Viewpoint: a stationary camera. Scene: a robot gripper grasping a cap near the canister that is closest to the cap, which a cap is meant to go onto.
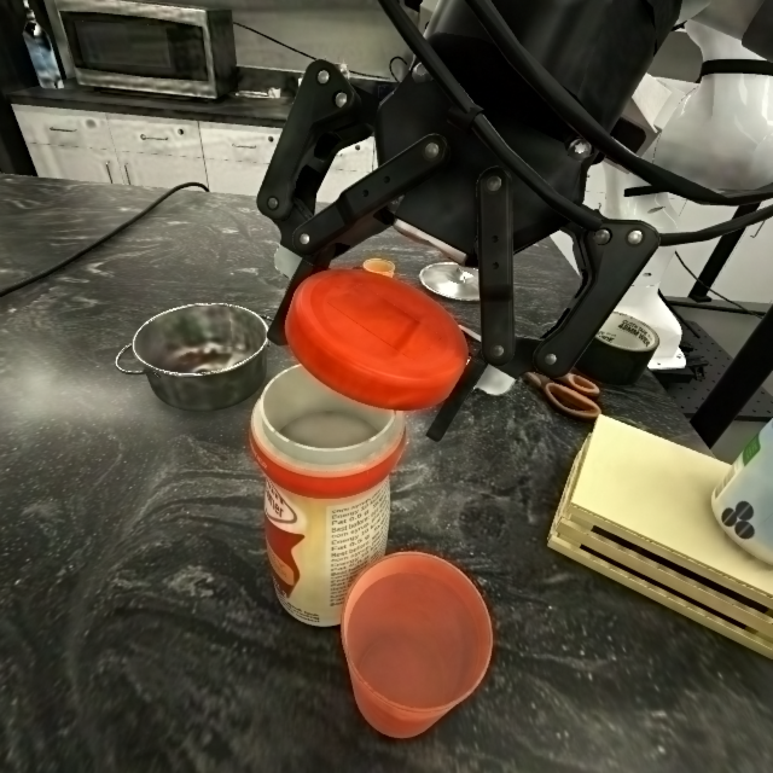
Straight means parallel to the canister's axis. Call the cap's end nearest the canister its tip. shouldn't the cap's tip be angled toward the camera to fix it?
yes
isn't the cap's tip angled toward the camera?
no
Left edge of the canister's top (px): x=260, y=396
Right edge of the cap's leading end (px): x=456, y=367
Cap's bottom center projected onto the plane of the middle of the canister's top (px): x=368, y=412
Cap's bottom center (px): x=374, y=344
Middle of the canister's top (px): x=329, y=400
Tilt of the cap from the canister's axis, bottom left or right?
Left
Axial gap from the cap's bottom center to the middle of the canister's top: 37.9 mm
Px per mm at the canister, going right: 2.1
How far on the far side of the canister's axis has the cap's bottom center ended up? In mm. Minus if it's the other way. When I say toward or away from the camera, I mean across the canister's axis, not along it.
-7.1
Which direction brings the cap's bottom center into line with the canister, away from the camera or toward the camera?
Away
